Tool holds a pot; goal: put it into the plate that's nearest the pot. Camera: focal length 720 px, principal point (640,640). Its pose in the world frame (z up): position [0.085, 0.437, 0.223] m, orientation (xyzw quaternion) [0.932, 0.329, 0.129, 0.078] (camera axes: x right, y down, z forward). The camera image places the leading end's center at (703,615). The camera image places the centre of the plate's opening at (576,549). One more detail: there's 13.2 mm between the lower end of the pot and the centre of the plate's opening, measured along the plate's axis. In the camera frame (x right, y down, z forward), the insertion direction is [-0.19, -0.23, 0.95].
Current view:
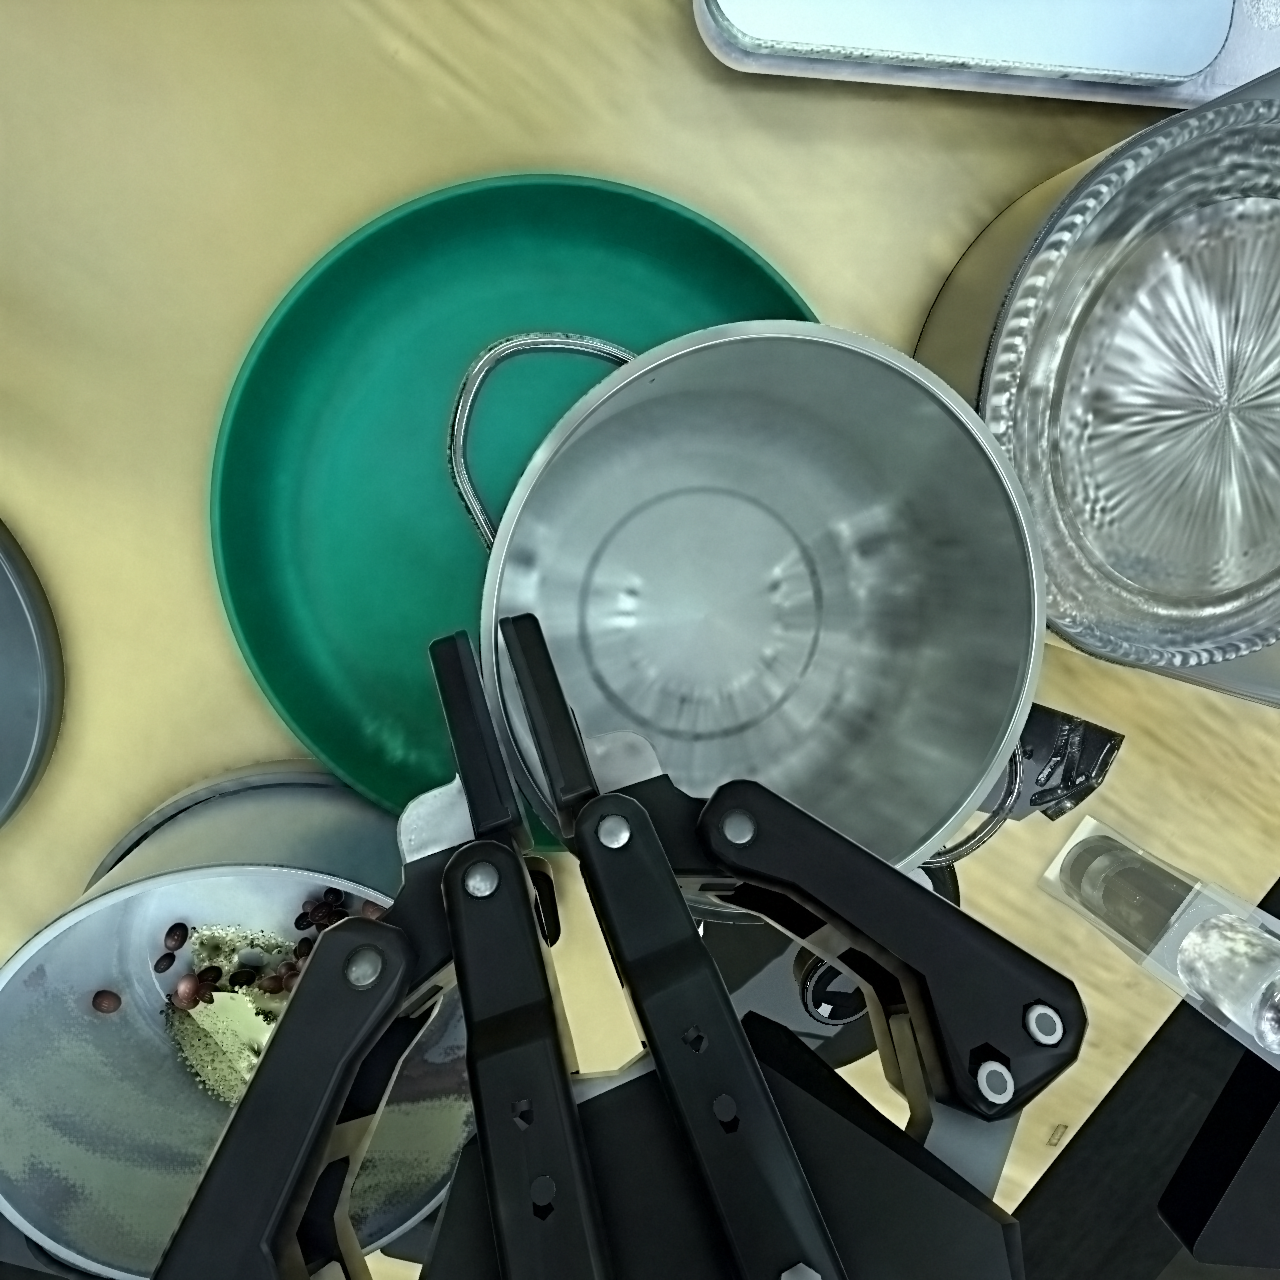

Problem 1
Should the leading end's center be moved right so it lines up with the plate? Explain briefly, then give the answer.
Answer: Leading end at (703,615), plate at (576,549)
Gap along the axis ≈ 13.2 mm
Pushed straight in, it lands at (691,606)
Its miss has a component of 114.0 px right
Scale that way ≈ 3.48 px/mm
Offset = 114.0 / 3.48 = 32.8 mm
So: no
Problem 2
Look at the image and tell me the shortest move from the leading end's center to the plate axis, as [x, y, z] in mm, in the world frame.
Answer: [-36.0, -8.0, 0.0]
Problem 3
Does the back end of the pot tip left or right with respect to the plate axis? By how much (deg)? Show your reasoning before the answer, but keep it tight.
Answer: Leading end at (703,615)
50 mm back along its center line: (778,633)
If it were straight, that would be at (769,663)
The difference has a component of 7.9 px right
At about 4.63 px/mm, that's 7.9 / 4.63 = 1.7 mm
Its back end leans asin(1.7 / 50) = 2° that way, so its leading end points left
So: right, 2 deg
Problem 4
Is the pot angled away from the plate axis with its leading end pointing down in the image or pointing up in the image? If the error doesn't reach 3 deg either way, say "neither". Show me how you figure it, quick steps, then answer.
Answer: Leading end at (703,615)
50 mm back along its center line: (778,633)
If it were straight, that would be at (769,663)
The difference has a component of 29.2 px up in the image
At about 4.73 px/mm, that's 29.2 / 4.73 = 6.2 mm
Its back end leans asin(6.2 / 50) = 7° that way, so its leading end points down in the image
So: down
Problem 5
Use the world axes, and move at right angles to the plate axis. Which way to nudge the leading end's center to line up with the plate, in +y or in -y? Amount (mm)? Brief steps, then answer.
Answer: Move right ≈ -32.7 mm, along [0.76, 0.64, 0.00]
Move down in the image ≈ -17.1 mm, along [0.64, -0.76, 0.00]
y: -32.7 × 0.64 + -17.1 × -0.76 = -7.9 mm
So: -y, 7.9 mm
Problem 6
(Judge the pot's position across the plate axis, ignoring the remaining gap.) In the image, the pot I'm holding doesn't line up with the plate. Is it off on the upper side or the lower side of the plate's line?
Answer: lower
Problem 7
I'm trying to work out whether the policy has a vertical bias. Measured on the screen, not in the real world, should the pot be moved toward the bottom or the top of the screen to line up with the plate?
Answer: Top
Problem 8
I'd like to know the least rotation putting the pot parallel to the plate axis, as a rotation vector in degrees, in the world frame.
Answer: [7, 3, 0]
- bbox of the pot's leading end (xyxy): [519, 427, 869, 792]
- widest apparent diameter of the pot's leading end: 366 px
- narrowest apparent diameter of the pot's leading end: 347 px
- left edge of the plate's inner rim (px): (221,557)
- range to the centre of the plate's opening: 20.1 cm
